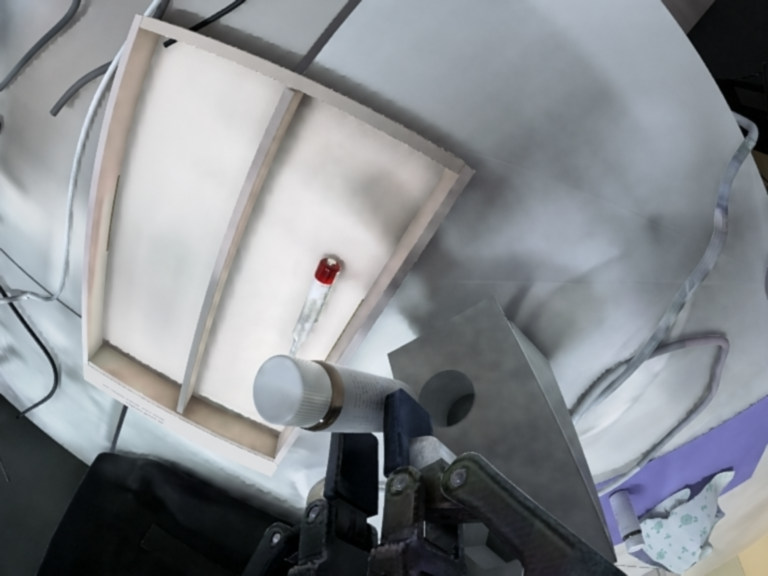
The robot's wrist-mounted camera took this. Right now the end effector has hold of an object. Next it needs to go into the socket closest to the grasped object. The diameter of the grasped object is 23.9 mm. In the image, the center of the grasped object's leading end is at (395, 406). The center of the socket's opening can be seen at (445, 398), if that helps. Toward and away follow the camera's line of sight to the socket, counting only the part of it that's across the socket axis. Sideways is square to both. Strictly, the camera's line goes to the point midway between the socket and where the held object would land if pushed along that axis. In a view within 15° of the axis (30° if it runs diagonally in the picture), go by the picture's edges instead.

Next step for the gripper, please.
Swing the object's back end 10° toward the top of the picture and 11° further from the camera, pivoting on its leading end. Move the object 16.5 mm toward the top of the picture and 9.5 mm nearer to the camera. Then push it straight in.

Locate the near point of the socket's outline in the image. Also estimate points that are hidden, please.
(468, 412)

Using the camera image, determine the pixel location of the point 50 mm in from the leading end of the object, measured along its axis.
(329, 397)

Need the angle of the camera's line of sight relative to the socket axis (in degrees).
30°

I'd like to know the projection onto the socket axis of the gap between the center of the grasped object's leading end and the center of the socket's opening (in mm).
17.0 mm

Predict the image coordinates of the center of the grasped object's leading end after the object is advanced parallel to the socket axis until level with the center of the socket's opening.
(412, 416)
